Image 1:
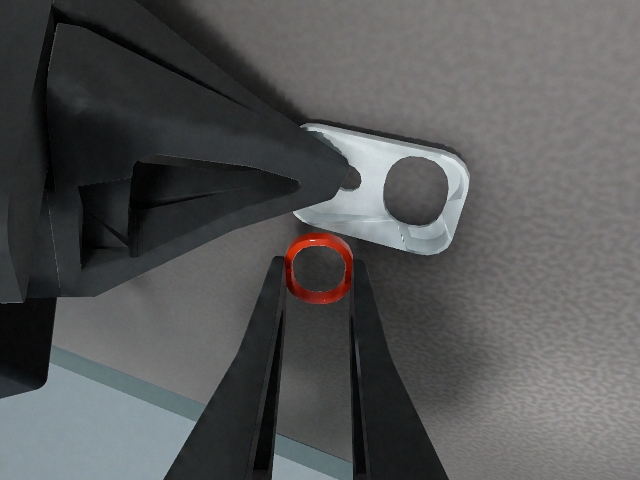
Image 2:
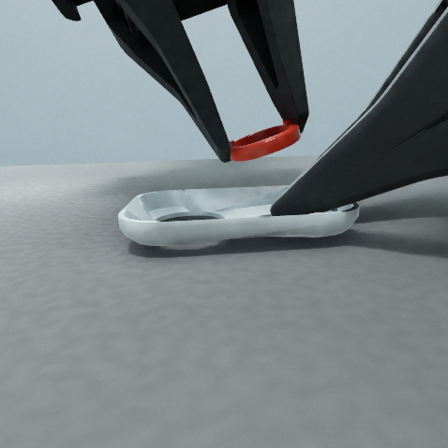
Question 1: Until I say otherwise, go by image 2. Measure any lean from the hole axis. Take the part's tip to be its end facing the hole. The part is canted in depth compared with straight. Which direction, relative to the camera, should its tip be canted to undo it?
Toward the camera

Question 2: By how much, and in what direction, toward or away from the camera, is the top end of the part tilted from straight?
5° toward the camera

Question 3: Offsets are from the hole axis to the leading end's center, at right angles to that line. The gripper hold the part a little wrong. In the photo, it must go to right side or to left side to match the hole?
Left side

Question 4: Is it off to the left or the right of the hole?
right

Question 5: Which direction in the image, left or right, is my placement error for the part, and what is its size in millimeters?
Right, 7.5 mm

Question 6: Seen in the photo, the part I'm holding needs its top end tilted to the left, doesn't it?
No

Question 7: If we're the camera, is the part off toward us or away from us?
away from us

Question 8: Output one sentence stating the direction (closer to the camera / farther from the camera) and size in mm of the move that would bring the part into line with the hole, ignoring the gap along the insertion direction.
Move it 25.3 mm closer to the camera.
